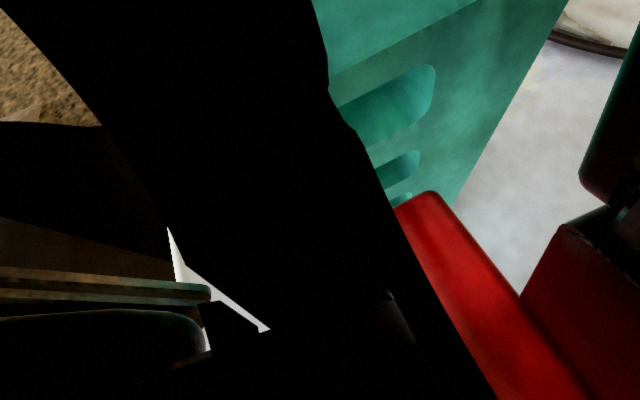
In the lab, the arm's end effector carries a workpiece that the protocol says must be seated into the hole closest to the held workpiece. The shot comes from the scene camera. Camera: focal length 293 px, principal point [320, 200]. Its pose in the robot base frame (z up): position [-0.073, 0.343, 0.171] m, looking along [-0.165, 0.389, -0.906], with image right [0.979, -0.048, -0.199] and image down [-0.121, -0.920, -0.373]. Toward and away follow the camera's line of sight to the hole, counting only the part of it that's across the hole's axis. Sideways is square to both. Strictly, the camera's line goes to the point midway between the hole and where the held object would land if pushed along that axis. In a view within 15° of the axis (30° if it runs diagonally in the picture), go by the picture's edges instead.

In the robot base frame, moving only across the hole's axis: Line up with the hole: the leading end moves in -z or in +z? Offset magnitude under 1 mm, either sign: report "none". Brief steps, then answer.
Move right ≈ -0.7 mm, along [0.91, 0.37, 0.20]
Move away from the camera ≈ 2.5 mm, along [0.19, 0.08, -0.98]
z: -0.7 × 0.2 + 2.5 × -0.98 = -2.6 mm
=> -z
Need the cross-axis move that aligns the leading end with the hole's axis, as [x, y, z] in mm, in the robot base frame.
[-0.2, -0.1, -2.5]
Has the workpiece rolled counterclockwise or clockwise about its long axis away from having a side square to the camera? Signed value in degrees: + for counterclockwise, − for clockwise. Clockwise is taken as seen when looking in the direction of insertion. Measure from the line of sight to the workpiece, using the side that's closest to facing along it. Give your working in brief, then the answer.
Across its leading end, its midline runs from [359, 230] to [432, 192]
Square to the camera, that would run from [361, 232] to [431, 189]
So it's rolled about 9° clockwise
=> -9
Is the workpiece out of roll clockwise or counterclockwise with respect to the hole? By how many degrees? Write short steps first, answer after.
Across its leading end, its midline runs from [359, 230] to [432, 192]
Matched to the hole, that would run from [359, 229] to [432, 192]
So it's rolled about 2° counterclockwise
=> counterclockwise, 2 deg
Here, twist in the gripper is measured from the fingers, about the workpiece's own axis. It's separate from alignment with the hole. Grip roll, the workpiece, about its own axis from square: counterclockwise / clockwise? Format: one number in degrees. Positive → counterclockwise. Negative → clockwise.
+2
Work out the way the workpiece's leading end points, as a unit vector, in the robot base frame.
[-0.36, 0.92, -0.16]
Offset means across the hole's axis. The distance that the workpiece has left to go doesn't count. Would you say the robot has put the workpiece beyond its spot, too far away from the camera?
No
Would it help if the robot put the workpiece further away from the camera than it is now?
Yes
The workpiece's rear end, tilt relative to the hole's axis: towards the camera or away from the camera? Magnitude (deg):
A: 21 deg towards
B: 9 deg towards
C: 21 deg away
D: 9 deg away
B
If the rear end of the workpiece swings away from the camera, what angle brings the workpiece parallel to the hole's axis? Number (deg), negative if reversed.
+9
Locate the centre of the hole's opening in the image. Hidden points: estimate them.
[374, 183]
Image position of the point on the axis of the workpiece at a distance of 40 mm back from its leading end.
[509, 383]
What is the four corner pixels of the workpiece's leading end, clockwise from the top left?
[355, 223], [432, 182], [432, 200], [362, 236]
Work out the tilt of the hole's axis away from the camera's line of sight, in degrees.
67 deg
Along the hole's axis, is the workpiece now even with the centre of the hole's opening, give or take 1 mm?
no
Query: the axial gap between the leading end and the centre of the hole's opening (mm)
10.7 mm
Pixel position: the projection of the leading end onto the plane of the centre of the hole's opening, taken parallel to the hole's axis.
[375, 178]
